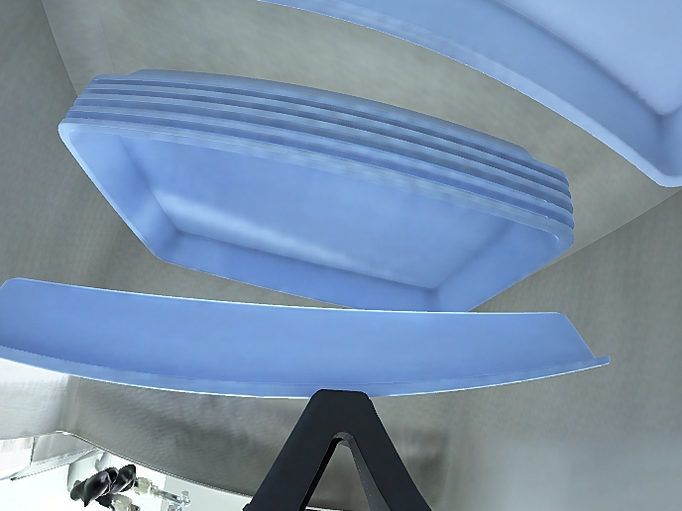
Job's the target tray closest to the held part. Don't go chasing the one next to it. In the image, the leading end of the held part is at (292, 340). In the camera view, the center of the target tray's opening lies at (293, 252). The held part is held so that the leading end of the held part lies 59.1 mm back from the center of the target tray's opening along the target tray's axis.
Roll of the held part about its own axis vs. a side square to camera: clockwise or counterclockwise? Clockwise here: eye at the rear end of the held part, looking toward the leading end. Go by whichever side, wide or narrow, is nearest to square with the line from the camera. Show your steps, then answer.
Across its leading end, its midline runs from (81, 320) to (478, 340)
Square to the camera, that would run from (93, 325) to (491, 336)
So it's rolled about 7° clockwise
Answer: clockwise
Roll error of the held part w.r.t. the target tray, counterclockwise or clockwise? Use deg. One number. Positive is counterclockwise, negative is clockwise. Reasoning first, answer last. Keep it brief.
Across its leading end, its midline runs from (81, 320) to (478, 340)
Matched to the target tray, that would run from (95, 326) to (494, 335)
So it's rolled about 9° clockwise
Answer: -9
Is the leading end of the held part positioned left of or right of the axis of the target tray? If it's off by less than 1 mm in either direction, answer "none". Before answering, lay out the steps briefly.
Leading end at (292, 340), target tray at (293, 252)
Gap along the axis ≈ 59.1 mm
Pushed straight in, it lands at (314, 248)
Its miss has a component of 19.8 px right
Scale that way ≈ 1.55 px/mm
Offset = 19.8 / 1.55 = 12.8 mm
Answer: right
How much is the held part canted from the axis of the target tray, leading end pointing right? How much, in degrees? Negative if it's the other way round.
-12
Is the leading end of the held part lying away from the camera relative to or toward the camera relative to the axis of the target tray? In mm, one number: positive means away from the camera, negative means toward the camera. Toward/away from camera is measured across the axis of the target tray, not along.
-15.3
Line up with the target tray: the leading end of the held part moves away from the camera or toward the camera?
away
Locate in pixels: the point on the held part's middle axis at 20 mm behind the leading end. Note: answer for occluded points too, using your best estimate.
(292, 375)
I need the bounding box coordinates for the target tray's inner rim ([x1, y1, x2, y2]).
[59, 128, 570, 324]
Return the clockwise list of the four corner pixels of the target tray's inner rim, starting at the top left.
(59, 128), (570, 239), (438, 324), (160, 259)
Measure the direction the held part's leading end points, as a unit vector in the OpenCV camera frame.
[-0.02, -0.93, 0.38]
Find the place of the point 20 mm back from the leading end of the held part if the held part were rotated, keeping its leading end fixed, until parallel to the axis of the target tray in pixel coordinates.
(284, 374)
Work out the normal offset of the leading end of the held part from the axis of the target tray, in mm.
19.9 mm
